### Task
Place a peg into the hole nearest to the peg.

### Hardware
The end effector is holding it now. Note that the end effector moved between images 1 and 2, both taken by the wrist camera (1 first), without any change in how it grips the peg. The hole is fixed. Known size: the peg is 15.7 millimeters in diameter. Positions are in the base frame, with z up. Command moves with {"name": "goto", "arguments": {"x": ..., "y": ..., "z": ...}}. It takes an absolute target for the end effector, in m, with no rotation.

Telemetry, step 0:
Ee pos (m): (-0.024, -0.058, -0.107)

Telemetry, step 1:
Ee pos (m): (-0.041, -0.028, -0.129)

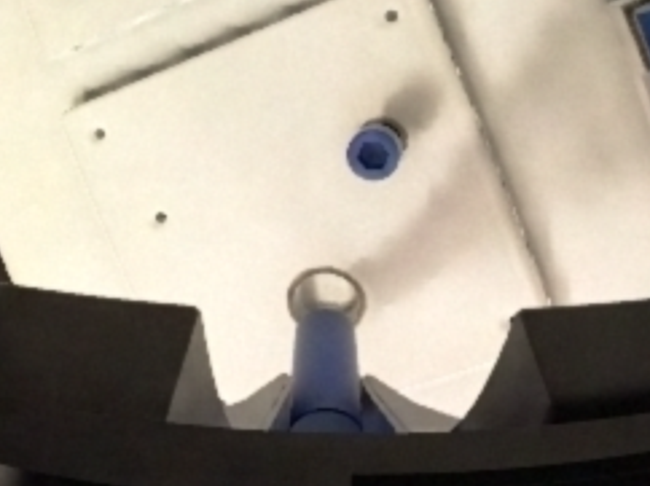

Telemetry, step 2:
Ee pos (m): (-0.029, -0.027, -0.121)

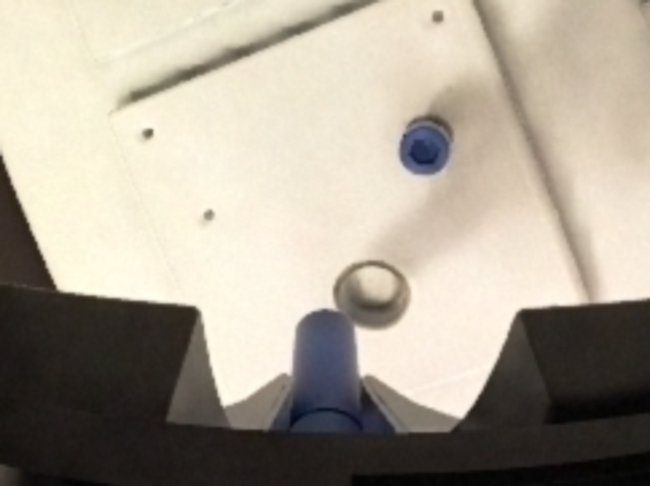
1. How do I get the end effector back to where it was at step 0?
{"name": "goto", "arguments": {"x": -0.024, "y": -0.058, "z": -0.107}}
